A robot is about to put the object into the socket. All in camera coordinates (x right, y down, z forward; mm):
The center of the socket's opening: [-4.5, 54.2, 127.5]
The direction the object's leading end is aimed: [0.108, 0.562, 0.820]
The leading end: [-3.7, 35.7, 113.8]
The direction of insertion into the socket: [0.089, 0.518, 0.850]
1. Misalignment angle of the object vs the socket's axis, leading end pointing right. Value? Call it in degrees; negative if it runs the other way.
1

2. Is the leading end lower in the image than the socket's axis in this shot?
no

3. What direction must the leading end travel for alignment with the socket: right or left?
left

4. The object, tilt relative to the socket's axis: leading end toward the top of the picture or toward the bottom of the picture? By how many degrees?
down, 3°
